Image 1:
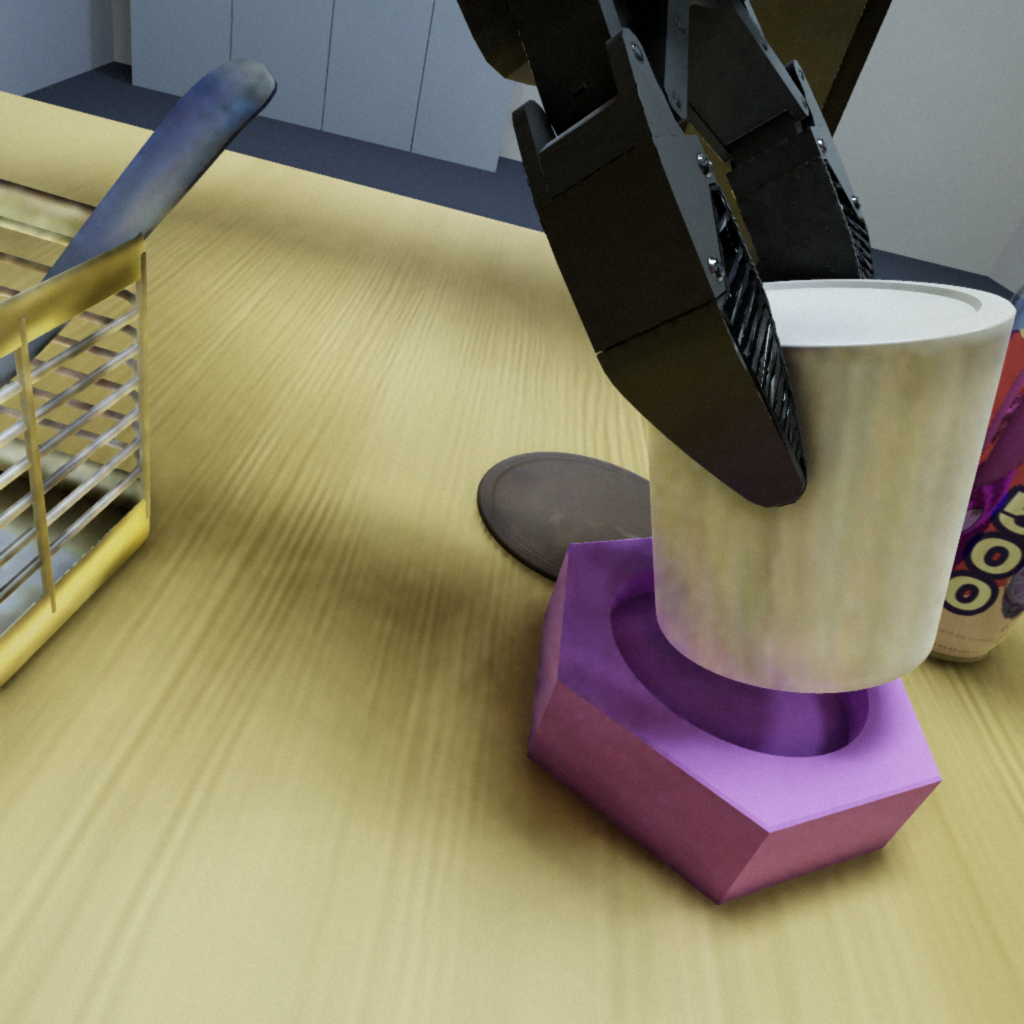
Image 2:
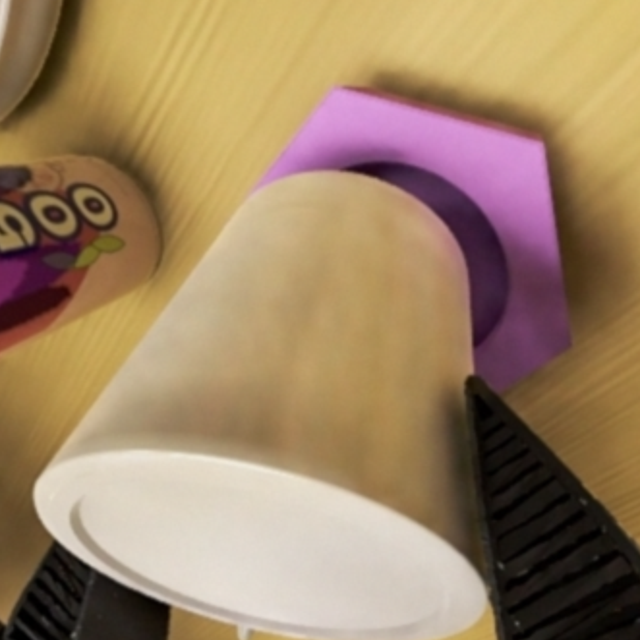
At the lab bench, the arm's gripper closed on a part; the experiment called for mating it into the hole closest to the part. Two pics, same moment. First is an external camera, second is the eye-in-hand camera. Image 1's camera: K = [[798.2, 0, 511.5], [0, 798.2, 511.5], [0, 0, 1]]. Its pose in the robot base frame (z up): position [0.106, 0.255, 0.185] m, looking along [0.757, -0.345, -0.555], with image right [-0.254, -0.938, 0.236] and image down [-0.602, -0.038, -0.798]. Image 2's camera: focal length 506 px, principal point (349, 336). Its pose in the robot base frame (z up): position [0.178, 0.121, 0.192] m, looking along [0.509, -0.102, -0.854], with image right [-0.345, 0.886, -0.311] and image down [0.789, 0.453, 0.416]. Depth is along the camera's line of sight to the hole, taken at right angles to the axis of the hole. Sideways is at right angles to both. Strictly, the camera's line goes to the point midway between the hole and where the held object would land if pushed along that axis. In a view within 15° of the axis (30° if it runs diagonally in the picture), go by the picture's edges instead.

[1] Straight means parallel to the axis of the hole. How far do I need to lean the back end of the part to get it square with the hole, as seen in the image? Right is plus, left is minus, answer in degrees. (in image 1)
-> 21°
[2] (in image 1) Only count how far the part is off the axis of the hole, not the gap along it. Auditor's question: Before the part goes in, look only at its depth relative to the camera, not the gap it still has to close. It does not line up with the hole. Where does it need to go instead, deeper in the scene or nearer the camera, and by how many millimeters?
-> Nearer the camera, 8.2 mm
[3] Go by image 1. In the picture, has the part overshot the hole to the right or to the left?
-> It has overshot to the right.
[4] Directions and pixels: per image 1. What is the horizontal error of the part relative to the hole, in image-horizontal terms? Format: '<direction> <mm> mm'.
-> right 8.1 mm
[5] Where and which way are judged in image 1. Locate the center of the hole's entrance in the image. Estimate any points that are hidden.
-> (738, 648)
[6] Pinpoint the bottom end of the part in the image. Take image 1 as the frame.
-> (788, 617)
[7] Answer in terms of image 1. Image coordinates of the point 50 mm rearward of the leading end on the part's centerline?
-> (799, 460)
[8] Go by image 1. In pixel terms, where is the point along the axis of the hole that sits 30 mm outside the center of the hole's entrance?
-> (780, 574)
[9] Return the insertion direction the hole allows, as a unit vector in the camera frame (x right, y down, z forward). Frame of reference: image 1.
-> [-0.24, 0.80, 0.55]
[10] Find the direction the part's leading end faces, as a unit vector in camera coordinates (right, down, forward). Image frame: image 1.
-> [0.08, 0.91, 0.40]
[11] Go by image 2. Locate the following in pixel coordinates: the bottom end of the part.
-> (344, 280)
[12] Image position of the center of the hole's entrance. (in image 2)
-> (386, 284)
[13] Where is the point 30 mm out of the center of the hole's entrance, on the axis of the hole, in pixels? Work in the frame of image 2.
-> (360, 318)
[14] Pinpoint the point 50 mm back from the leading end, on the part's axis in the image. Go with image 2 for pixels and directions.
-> (311, 406)
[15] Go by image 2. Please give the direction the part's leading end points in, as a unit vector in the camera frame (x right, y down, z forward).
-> [0.16, -0.71, 0.69]
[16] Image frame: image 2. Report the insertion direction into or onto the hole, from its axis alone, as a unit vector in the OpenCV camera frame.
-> [0.31, -0.42, 0.85]
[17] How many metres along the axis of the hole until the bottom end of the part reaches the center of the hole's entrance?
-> 0.0133 m
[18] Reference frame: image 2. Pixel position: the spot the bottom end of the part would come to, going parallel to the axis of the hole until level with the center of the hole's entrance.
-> (356, 267)
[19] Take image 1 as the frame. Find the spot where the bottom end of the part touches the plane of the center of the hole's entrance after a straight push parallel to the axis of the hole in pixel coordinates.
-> (770, 649)
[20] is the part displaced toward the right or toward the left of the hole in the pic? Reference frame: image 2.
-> toward the left
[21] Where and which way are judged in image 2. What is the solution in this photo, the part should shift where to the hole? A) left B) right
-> B
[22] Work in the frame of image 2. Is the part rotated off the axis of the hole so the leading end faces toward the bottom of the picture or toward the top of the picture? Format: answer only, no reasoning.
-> up
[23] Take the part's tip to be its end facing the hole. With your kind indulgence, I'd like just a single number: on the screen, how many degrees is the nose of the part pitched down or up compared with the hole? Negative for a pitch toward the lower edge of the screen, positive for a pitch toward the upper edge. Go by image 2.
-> +20°
